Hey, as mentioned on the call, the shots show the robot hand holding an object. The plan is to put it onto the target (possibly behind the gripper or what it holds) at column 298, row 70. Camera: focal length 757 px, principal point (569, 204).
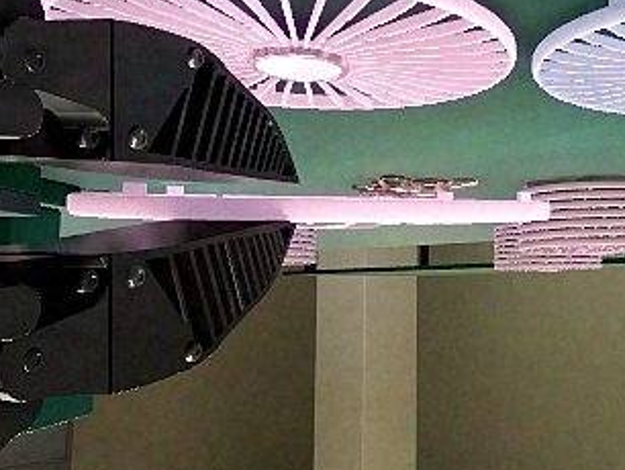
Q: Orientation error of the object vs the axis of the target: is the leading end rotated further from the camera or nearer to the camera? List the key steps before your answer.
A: If it were straight, the object would be seen about 83° from end-on
It's seen about 90° from end-on
Its rear end leans 90 - 83 = 7° further from the camera, so its leading end points nearer to the camera
=> Nearer

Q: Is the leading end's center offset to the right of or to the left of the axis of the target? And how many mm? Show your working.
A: Leading end at (330, 188), target at (298, 70)
Gap along the axis ≈ 39.0 mm
Pushed straight on, it lands at (332, 70)
Its miss has a component of 33.9 px to the right
Scale that way ≈ 3.23 px/mm
Offset = 33.9 / 3.23 = 10.5 mm
=> Right, 10.5 mm

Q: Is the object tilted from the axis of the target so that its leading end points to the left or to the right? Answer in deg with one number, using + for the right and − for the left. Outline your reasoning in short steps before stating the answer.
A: Leading end at (330, 188)
10 mm back along its center line: (330, 219)
If it were straight, that would be at (330, 219)
The difference has a component of 0.1 px to the right
At about 3.27 px/mm, that's 0.1 / 3.27 = 0.0 mm
Its rear end leans asin(0.0 / 10) = 0° that way
=> 0

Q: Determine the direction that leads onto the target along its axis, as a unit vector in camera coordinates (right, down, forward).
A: [-0.02, -0.99, 0.11]

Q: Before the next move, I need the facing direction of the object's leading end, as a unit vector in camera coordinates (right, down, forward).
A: [0.02, -1.00, -0.01]
